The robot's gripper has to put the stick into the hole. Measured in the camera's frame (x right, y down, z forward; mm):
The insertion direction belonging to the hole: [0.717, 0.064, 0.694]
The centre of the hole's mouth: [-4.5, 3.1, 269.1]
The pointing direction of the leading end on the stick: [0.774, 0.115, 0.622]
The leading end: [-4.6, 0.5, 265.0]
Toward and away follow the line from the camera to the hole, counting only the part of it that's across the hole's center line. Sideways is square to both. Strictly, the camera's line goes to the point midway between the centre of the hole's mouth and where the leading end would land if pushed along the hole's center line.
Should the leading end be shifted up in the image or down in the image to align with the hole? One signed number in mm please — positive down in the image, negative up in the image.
+2.5
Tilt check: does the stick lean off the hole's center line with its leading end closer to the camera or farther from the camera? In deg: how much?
Closer, 5.4°
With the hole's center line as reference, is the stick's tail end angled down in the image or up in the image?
Up
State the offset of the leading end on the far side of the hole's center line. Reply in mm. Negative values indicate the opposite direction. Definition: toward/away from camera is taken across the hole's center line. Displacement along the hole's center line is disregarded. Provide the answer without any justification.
-2.7
